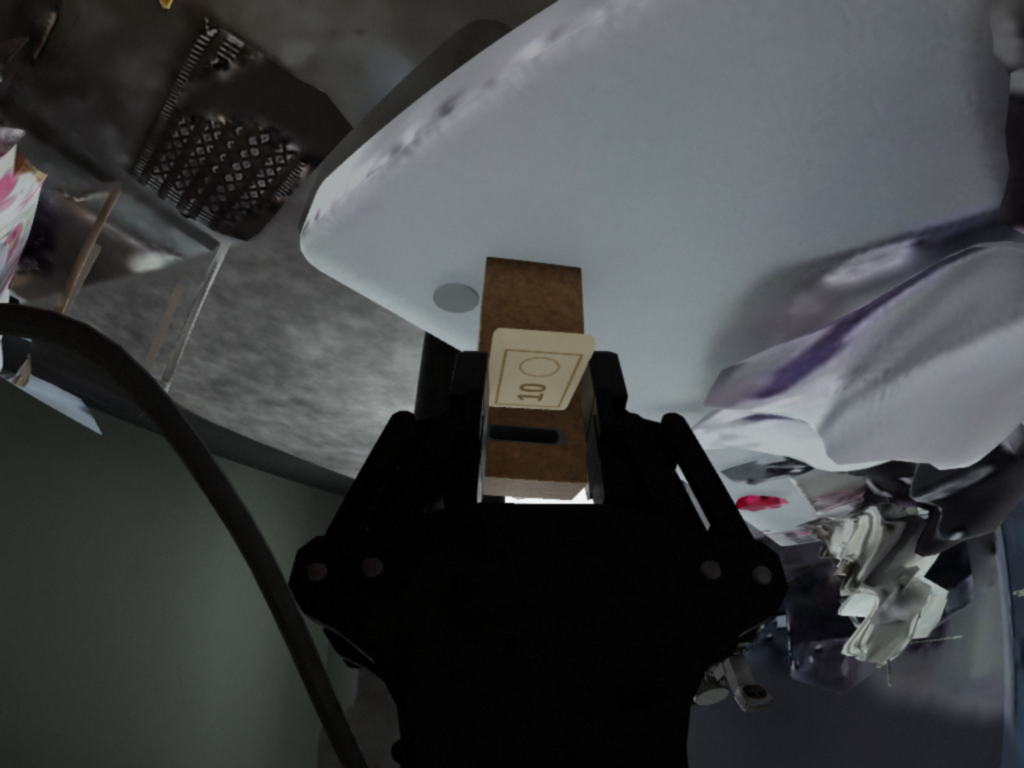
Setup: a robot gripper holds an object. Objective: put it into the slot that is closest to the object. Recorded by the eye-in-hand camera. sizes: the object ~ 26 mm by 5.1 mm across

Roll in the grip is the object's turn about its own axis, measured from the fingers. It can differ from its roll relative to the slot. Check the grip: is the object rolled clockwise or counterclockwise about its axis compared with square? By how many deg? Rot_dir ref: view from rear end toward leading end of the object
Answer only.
1° counterclockwise

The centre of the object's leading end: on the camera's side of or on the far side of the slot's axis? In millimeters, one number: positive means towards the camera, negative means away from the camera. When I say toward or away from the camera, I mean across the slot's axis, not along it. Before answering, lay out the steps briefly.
Leading end at x=525, y=403, slot at x=524, y=434
Gap along the axis ≈ 37.5 mm
Pushed straight in, it lands at x=510, y=444
Its miss has a component of 13.9 px towards the camera
Scale that way ≈ 2.45 px/mm
Offset = 13.9 / 2.45 = 5.7 mm
Answer: 5.7
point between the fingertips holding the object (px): x=536, y=371
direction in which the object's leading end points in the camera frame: [-0.11, 0.46, 0.88]
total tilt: 1°
